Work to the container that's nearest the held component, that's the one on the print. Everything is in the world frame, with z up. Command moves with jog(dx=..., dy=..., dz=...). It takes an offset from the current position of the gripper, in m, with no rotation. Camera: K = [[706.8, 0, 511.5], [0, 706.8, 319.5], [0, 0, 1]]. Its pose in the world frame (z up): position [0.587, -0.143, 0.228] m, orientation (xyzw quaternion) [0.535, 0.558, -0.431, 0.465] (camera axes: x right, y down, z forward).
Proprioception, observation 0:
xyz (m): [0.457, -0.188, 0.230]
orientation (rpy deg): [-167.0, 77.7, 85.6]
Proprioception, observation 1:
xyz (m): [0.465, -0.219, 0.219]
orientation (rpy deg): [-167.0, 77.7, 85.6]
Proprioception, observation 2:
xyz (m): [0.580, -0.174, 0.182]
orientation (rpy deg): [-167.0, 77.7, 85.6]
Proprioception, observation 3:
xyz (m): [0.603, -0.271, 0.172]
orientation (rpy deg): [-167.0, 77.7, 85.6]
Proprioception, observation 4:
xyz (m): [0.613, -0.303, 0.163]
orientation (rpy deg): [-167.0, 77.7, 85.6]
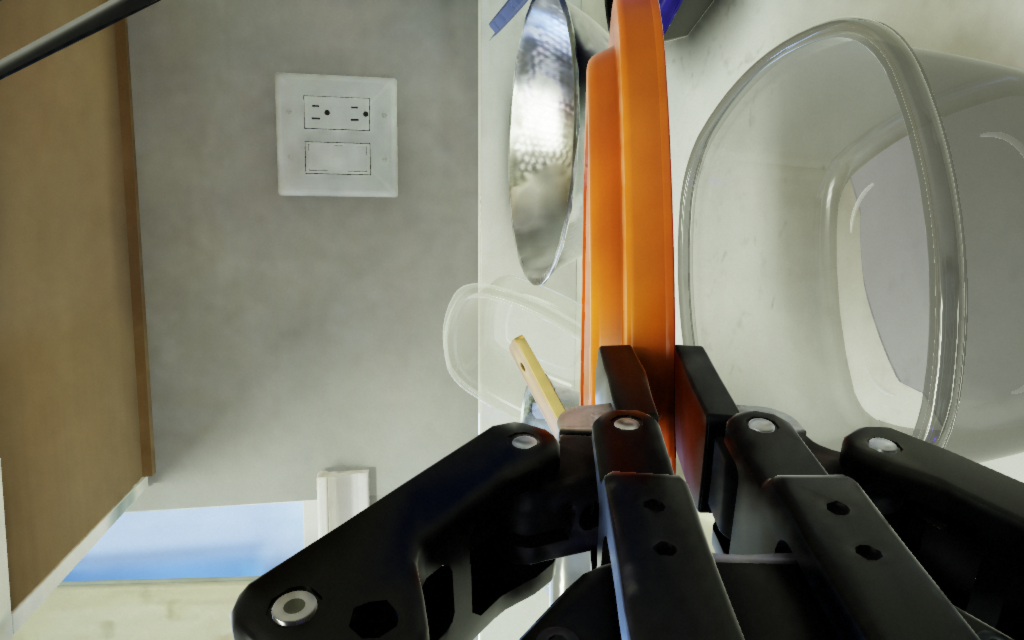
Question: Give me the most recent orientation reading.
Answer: [-167.0, 77.7, 85.6]

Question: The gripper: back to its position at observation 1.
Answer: jog(dx=-0.148, dy=0.084, dz=0.056)

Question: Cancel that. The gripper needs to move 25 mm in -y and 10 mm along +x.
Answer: jog(dx=0.010, dy=-0.025, dz=0.000)
